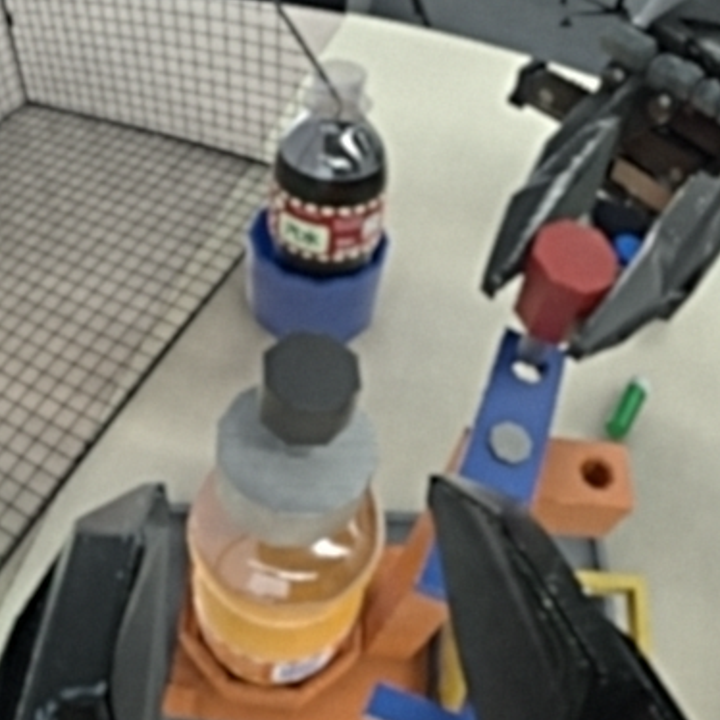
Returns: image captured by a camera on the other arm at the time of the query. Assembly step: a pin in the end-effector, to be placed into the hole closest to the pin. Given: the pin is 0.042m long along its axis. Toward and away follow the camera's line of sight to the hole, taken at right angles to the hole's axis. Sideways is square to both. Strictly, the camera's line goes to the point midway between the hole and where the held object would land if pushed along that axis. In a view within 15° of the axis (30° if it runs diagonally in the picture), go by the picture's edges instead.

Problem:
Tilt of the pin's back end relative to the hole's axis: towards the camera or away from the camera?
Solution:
towards

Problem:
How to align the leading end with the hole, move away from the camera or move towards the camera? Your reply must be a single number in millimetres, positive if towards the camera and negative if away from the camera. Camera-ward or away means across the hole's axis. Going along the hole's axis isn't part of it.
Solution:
-1.9

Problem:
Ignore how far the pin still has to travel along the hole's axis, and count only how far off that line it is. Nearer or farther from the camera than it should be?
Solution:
nearer

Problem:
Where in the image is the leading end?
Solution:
(527, 360)

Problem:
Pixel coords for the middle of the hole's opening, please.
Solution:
(530, 364)

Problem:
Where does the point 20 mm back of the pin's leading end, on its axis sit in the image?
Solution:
(548, 315)

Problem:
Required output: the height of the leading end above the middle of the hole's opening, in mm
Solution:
2.7

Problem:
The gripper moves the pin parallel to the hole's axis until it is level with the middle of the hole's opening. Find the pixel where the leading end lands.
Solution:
(524, 367)
